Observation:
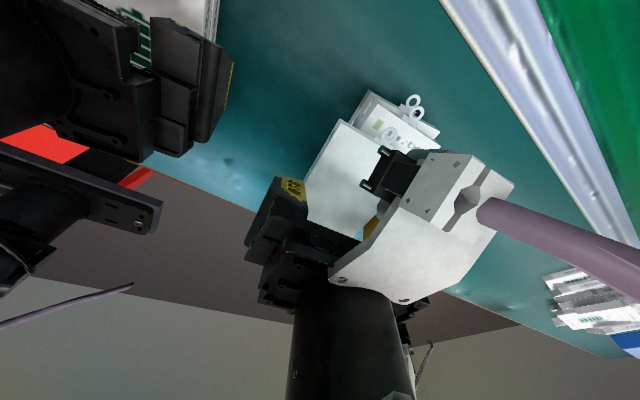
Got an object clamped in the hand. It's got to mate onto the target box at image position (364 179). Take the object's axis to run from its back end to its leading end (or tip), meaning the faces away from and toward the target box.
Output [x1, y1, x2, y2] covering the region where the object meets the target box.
[190, 20, 510, 340]
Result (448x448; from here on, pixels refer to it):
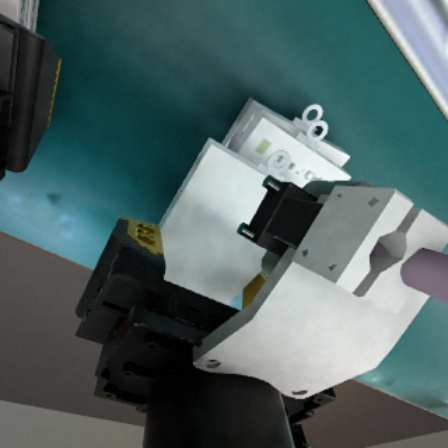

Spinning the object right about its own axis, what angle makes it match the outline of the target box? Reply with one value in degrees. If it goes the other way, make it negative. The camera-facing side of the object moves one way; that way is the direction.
1

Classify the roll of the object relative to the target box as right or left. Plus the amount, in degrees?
left, 1 deg

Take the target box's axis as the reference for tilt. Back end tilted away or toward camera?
toward

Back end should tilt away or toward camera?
away
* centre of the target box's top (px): [244, 223]
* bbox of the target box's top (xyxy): [160, 116, 353, 287]
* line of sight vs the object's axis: 37 deg
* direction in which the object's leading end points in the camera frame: [0.00, -0.61, 0.79]
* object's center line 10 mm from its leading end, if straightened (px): [207, 257]
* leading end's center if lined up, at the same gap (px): [250, 241]
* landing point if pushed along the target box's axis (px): [204, 229]
